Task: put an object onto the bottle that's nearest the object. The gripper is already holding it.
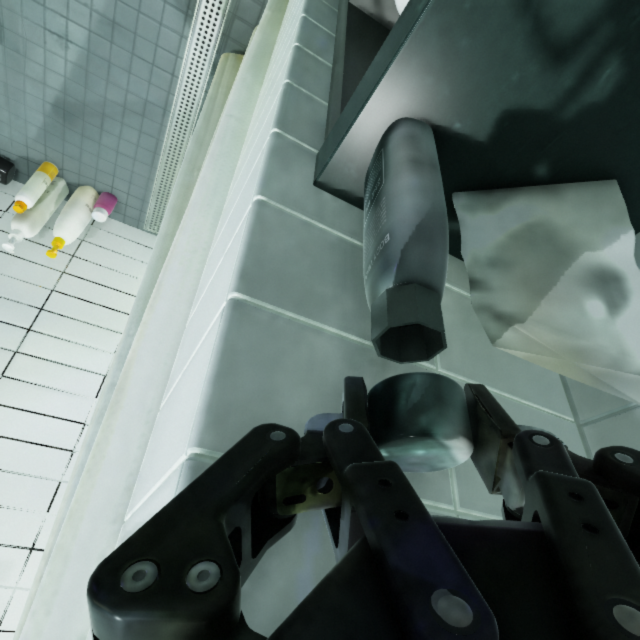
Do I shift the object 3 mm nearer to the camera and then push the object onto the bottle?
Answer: Not yet. That move goes the wrong way. Move the object 3 mm further from the camera. Then slide it straight on.
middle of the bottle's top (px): (409, 344)
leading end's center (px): (414, 394)
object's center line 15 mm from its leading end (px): (417, 433)
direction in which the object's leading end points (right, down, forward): [0.05, -0.79, 0.61]
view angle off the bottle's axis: 56°
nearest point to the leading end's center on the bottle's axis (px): (414, 397)
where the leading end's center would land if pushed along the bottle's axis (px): (409, 340)
